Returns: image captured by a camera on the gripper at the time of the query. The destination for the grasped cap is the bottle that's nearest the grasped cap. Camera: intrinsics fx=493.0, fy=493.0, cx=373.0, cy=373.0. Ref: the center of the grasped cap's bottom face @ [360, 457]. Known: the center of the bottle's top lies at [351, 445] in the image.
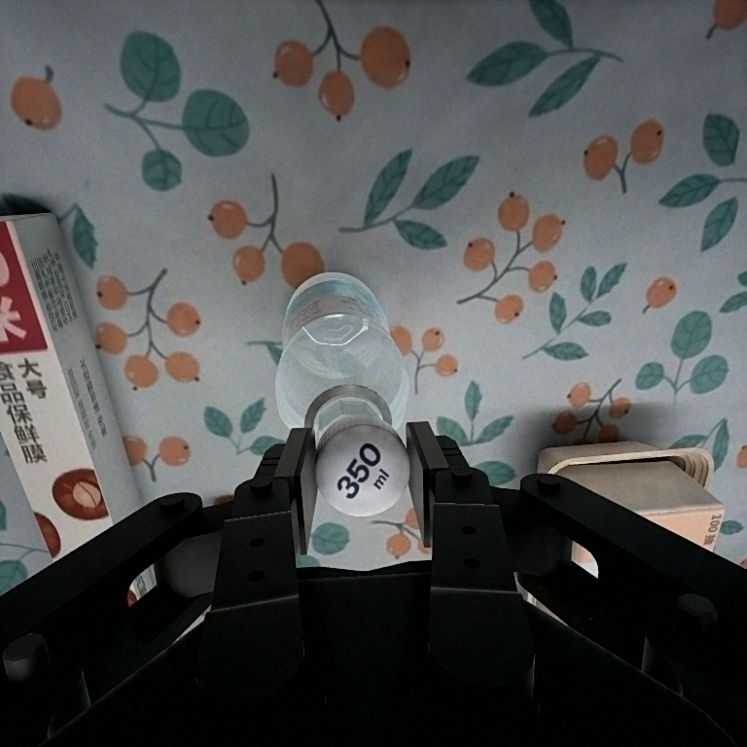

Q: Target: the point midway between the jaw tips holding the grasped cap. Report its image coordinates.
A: [362, 461]
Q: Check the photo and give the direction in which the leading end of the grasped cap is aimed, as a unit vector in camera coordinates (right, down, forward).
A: [-0.10, -0.13, 0.99]
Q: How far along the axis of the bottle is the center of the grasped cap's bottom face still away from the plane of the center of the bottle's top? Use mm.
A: 6.3 mm
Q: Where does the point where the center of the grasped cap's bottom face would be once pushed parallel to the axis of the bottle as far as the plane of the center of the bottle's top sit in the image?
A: [358, 447]
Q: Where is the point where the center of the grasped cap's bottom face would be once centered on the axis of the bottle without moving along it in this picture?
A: [352, 454]
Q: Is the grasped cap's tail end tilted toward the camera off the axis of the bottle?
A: yes
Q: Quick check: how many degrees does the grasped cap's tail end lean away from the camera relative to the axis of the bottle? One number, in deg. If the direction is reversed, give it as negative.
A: -15.0
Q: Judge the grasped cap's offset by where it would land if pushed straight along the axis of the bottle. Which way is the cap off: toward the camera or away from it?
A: Away from the camera, 1.5 mm.
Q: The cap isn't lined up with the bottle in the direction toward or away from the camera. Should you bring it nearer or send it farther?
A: Nearer
